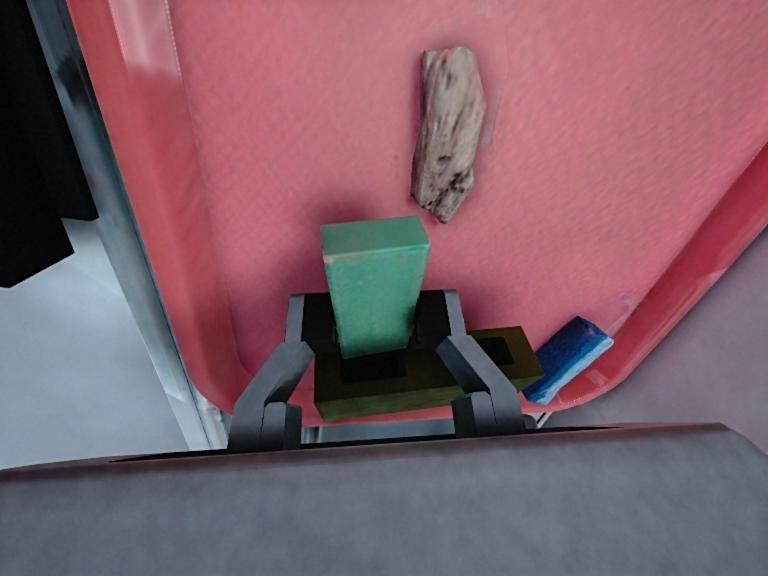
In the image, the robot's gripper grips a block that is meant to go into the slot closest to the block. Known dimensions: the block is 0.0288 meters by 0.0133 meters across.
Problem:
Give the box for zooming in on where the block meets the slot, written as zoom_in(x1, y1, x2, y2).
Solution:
zoom_in(310, 190, 530, 410)
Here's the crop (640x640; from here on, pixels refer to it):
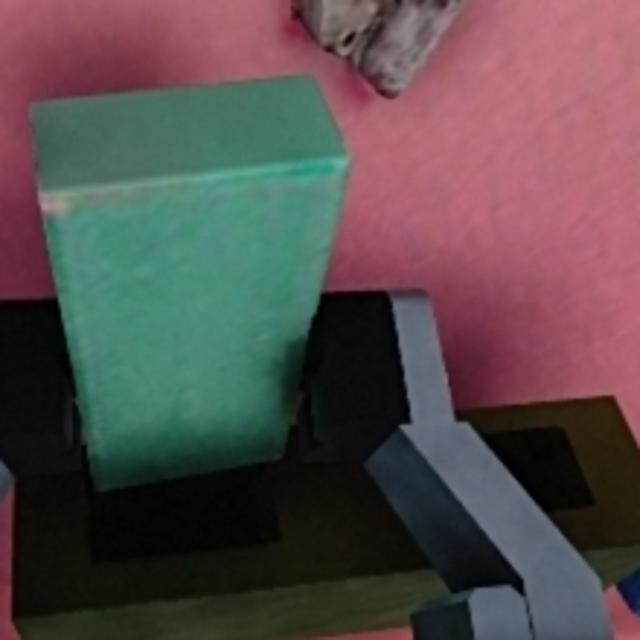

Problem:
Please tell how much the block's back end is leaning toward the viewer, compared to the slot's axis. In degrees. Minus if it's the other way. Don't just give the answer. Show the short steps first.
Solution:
If it were straight, the block would be seen about 26° from end-on
It's seen about 27° from end-on
Its back end leans 27 - 26 = 1° away from the viewer, so its leading end points toward the viewer
So: -1

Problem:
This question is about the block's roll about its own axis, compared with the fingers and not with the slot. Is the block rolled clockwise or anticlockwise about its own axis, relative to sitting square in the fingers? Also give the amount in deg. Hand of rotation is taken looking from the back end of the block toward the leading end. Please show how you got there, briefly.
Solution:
Across its leading end, its midline runs from (90, 454) to (273, 422)
Square in the fingers, that would run from (89, 442) to (275, 434)
So it's rolled about 8° anticlockwise
So: anticlockwise, 8 degrees

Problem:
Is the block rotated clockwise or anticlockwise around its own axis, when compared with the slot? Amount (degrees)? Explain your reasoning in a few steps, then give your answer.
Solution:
Across its leading end, its midline runs from (90, 454) to (273, 422)
Matched to the slot, that would run from (89, 447) to (274, 428)
So it's rolled about 4° anticlockwise
So: anticlockwise, 4 degrees

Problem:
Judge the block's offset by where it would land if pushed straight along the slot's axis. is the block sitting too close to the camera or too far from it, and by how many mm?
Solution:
too far from the camera, 8.4 mm

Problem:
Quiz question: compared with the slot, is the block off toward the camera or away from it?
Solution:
Away from it

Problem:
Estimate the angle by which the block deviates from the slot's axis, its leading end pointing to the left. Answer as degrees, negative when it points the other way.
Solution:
-1

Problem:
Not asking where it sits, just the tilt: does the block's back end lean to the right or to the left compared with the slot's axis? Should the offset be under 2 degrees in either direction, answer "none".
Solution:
none

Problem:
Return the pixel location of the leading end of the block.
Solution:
(183, 438)

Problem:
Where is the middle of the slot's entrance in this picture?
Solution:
(180, 506)

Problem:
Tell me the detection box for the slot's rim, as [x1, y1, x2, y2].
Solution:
[81, 454, 282, 563]

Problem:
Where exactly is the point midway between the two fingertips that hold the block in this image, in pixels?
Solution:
(187, 303)

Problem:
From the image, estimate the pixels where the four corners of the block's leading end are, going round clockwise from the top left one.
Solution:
(85, 416), (262, 387), (284, 460), (95, 494)

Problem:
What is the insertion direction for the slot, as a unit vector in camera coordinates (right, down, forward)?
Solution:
[-0.06, 0.60, 0.80]

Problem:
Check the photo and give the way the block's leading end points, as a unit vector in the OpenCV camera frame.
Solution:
[-0.04, 0.62, 0.78]

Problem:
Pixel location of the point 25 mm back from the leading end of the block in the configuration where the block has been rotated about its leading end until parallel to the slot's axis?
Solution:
(189, 352)

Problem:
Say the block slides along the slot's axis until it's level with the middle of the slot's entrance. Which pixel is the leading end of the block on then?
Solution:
(182, 456)
